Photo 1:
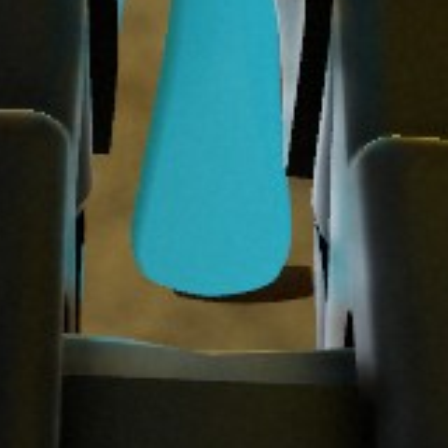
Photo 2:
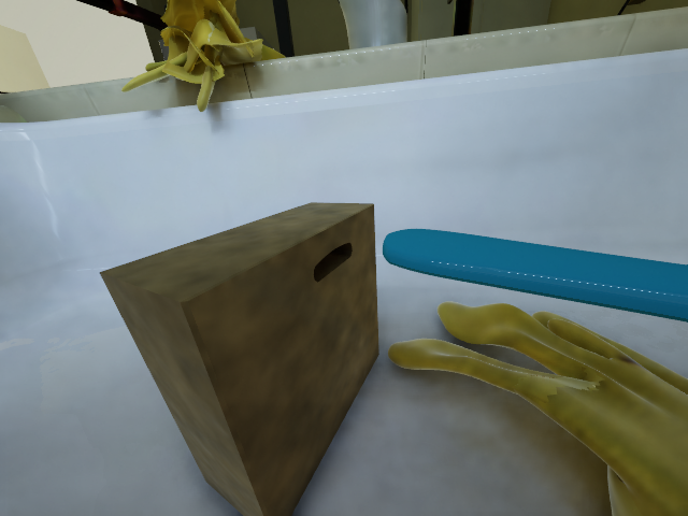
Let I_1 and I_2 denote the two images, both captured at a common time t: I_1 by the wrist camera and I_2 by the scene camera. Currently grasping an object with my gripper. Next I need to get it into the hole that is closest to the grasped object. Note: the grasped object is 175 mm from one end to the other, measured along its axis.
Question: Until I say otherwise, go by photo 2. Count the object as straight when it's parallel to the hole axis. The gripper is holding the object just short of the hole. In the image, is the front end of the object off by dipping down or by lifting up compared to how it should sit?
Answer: up

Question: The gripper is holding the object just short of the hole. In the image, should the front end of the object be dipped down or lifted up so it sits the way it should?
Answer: down

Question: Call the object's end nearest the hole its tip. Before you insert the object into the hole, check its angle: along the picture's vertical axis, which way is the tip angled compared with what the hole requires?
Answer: Up

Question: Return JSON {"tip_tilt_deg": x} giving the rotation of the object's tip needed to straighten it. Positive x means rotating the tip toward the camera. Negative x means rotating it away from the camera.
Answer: {"tip_tilt_deg": 8}

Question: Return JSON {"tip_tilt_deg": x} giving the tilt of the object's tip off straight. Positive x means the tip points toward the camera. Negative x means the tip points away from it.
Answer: {"tip_tilt_deg": -8}

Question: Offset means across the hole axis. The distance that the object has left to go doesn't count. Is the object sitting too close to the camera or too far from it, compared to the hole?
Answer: Too far

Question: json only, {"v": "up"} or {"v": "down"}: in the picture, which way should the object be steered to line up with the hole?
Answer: {"v": "down"}

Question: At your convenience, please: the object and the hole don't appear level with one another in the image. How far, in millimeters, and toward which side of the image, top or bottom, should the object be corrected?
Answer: Toward the bottom, 7.7 mm
